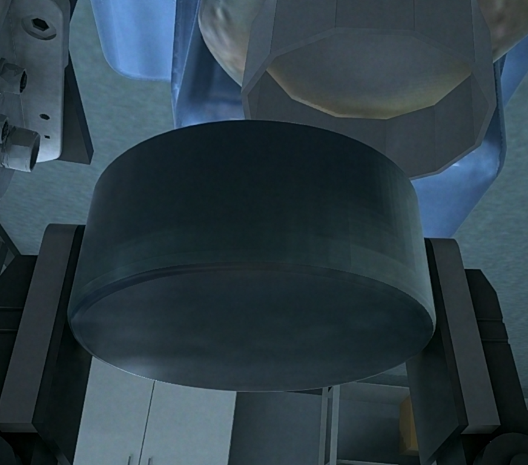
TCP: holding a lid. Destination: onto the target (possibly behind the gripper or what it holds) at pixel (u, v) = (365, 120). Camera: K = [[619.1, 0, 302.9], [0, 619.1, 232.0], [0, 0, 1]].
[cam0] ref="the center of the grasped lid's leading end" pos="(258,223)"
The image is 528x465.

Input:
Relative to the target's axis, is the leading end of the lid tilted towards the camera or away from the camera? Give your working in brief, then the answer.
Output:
If it were straight, the lid would be seen about 62° from end-on
It's seen about 59° from end-on
Its tail end leans 62 - 59 = 3° towards the camera, so its leading end points away from the camera
So: Away
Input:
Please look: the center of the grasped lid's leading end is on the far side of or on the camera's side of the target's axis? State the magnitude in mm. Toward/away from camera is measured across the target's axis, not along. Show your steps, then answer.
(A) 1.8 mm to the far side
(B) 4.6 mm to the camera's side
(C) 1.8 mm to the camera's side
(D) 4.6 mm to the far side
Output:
Leading end at (258,223), target at (365,120)
Gap along the axis ≈ 29.9 mm
Pushed straight on, it lands at (273,100)
Its miss has a component of 13.4 px towards the camera
Scale that way ≈ 2.94 px/mm
Offset = 13.4 / 2.94 = 4.6 mm
So: B
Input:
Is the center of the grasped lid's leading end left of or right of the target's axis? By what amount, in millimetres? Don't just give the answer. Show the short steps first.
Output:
Leading end at (258,223), target at (365,120)
Gap along the axis ≈ 29.9 mm
Pushed straight on, it lands at (273,100)
Its miss has a component of 93.0 px left
Scale that way ≈ 4.62 px/mm
Offset = 93.0 / 4.62 = 20.1 mm
So: Left, 20.1 mm
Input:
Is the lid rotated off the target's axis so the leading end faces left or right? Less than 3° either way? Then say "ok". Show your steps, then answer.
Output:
Leading end at (258,223)
20 mm back along its center line: (256,321)
If it were straight, that would be at (246,322)
The difference has a component of 10.4 px right
At about 5.68 px/mm, that's 10.4 / 5.68 = 1.8 mm
Its tail end leans asin(1.8 / 20) = 5° that way, so its leading end points left
So: Left
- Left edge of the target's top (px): (241,111)
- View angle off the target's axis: 52°
